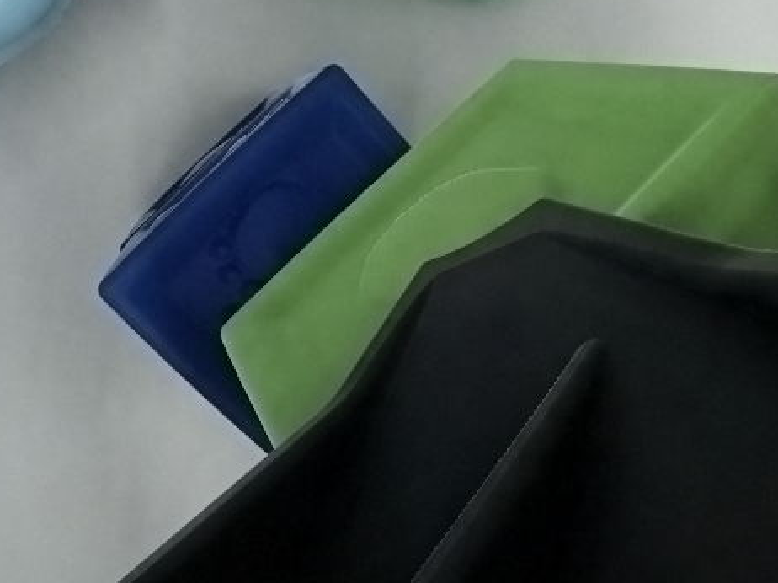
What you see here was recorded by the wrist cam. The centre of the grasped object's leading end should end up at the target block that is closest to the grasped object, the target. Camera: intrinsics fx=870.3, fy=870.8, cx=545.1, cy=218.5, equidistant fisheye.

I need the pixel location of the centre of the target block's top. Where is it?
[324, 292]

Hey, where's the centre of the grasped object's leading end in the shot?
[485, 322]

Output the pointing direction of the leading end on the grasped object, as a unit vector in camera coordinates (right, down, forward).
[-0.48, -0.18, 0.86]

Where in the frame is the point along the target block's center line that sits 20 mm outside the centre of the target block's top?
[343, 320]

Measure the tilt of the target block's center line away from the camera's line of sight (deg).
14°

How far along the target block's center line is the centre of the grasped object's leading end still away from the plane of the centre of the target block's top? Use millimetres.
Unclear from nearly end-on: about 16 to 31 mm. A side view would settle it.

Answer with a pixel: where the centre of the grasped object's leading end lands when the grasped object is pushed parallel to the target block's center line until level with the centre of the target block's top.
[441, 290]

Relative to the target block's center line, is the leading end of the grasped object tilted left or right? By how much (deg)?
Left, 7°

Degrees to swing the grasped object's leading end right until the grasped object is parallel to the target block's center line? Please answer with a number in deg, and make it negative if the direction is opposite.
+7

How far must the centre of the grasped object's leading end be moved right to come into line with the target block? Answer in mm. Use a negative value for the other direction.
-19.7

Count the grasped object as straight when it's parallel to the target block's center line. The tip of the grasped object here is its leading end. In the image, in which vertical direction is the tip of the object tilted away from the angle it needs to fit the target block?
Up

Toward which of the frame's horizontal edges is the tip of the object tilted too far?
Toward the top edge

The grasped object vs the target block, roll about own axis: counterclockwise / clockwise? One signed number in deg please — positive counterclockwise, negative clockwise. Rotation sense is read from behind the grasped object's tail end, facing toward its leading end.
-1

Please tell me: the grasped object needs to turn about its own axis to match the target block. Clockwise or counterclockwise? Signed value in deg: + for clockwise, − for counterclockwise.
-1
